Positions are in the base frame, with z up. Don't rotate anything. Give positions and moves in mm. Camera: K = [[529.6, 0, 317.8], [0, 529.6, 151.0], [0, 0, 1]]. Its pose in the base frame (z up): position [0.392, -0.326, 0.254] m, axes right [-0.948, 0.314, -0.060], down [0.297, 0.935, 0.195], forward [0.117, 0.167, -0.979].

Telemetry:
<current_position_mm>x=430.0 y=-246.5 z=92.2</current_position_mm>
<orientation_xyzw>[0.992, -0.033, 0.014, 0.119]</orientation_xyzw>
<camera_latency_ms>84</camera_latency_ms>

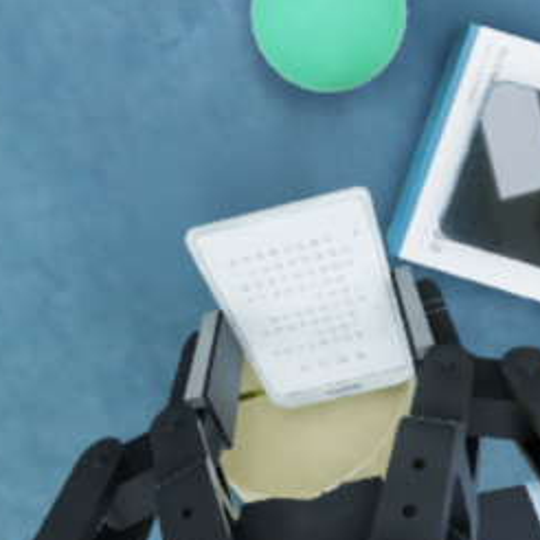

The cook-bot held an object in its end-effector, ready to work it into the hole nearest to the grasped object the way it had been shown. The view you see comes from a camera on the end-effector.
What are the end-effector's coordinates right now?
x=430.0 y=-246.5 z=92.2
